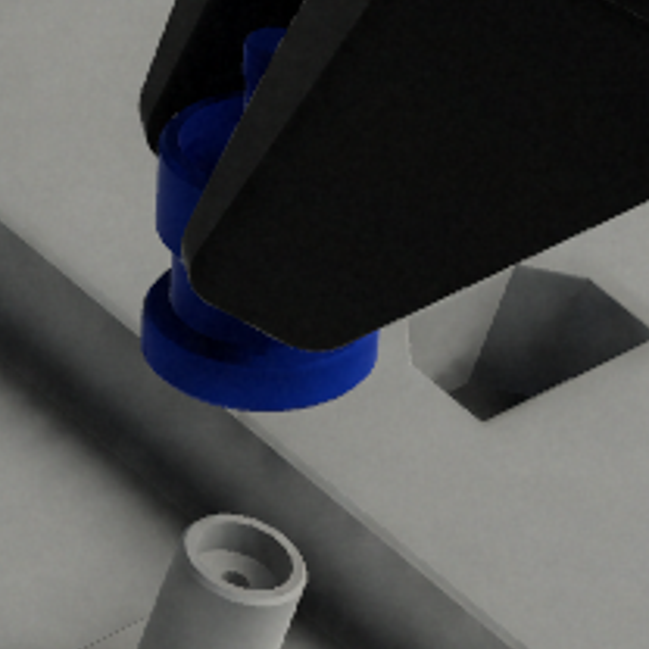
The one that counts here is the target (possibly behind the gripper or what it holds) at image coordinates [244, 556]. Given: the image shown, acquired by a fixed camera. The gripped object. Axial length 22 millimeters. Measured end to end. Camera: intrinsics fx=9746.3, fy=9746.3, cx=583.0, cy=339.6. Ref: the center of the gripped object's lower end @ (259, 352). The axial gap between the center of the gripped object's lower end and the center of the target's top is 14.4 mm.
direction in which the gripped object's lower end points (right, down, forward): [-0.06, 0.85, 0.52]
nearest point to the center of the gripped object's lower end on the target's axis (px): (312, 382)
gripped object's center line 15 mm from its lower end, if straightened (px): (331, 166)
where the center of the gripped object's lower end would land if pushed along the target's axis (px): (191, 526)
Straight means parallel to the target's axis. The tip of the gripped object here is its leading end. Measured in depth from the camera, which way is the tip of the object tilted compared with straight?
Toward the camera
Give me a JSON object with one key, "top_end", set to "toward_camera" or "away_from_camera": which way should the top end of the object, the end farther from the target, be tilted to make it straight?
{"top_end": "toward_camera"}
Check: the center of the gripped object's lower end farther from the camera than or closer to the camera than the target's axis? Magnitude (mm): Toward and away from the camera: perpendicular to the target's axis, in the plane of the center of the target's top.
1 mm farther
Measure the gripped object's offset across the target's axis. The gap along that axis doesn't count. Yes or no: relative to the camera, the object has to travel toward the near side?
Yes
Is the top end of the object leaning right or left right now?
Left
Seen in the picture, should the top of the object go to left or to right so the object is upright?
right
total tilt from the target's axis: 16 deg
